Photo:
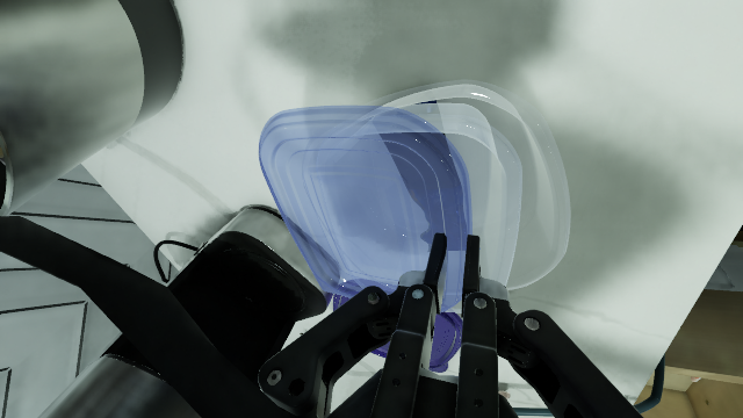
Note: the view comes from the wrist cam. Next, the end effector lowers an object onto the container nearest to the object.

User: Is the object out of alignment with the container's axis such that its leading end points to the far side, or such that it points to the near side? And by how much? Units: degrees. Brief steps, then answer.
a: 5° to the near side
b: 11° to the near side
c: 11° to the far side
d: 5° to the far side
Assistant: If it were straight, the object would be seen about 48° from end-on
It's seen about 53° from end-on
Its back end leans 53 - 48 = 5° to the far side, so its leading end points to the near side
Final answer: a
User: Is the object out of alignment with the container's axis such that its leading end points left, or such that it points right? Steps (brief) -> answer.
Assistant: Leading end at [368, 231]
10 mm back along its center line: [362, 243]
If it were straight, that would be at [363, 243]
The difference has a component of 0.5 px left
At about 1.67 px/mm, that's 0.5 / 1.67 = 0.3 mm
Its back end leans asin(0.3 / 10) = 2° that way, so its leading end points right
Final answer: right
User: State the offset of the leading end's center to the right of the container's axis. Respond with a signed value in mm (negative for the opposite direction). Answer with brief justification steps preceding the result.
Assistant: Leading end at [368, 231], container at [413, 237]
Gap along the axis ≈ 8.0 mm
Pushed straight on, it lands at [372, 223]
Its miss has a component of 44.1 px left
Scale that way ≈ 1.59 px/mm
Offset = 44.1 / 1.59 = 27.7 mm
Final answer: -27.7
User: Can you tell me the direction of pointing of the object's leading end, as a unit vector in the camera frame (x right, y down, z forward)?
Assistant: [0.34, -0.67, 0.66]
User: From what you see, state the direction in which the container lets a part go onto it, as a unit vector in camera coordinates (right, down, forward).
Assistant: [0.30, -0.62, 0.72]
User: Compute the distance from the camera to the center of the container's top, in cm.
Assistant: 19.6 cm
